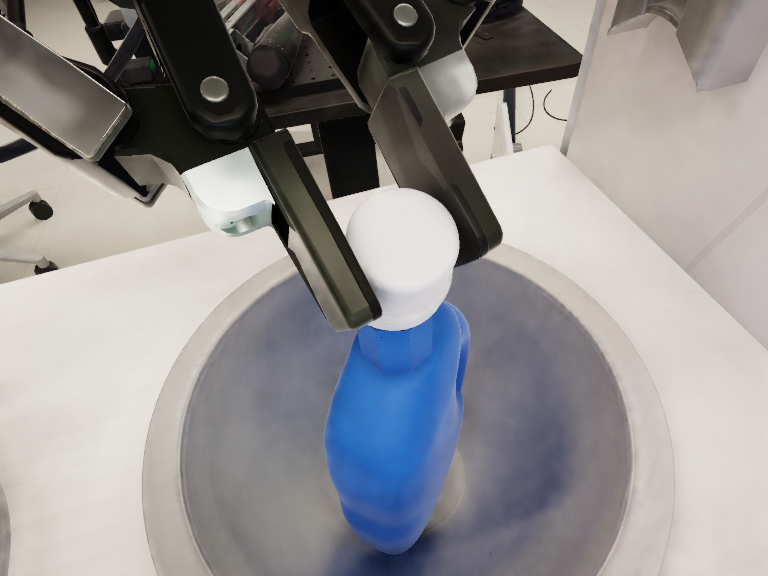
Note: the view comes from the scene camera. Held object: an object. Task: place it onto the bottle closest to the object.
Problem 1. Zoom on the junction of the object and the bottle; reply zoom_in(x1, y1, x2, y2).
zoom_in(310, 120, 530, 340)
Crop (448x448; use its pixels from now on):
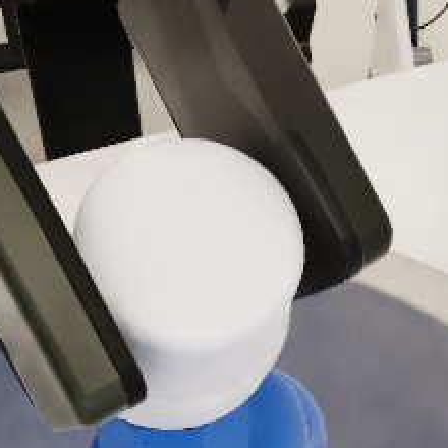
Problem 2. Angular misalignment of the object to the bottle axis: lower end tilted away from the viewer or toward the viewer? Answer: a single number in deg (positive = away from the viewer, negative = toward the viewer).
23
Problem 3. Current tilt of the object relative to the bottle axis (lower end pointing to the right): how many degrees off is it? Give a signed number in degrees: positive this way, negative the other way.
-7
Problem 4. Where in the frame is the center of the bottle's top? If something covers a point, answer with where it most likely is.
(170, 363)
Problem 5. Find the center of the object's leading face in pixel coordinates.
(166, 320)
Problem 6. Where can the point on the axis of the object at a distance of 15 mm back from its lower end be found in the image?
(181, 270)
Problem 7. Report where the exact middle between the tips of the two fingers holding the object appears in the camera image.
(216, 345)
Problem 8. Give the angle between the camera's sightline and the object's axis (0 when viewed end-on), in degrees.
20
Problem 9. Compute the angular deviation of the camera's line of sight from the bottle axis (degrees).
40
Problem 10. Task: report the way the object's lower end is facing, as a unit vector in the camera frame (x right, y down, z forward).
[-0.08, 0.31, 0.95]
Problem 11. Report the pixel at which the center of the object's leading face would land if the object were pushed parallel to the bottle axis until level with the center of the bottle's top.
(169, 363)
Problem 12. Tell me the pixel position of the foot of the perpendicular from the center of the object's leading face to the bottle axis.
(167, 321)
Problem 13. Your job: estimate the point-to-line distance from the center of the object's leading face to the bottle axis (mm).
0.1
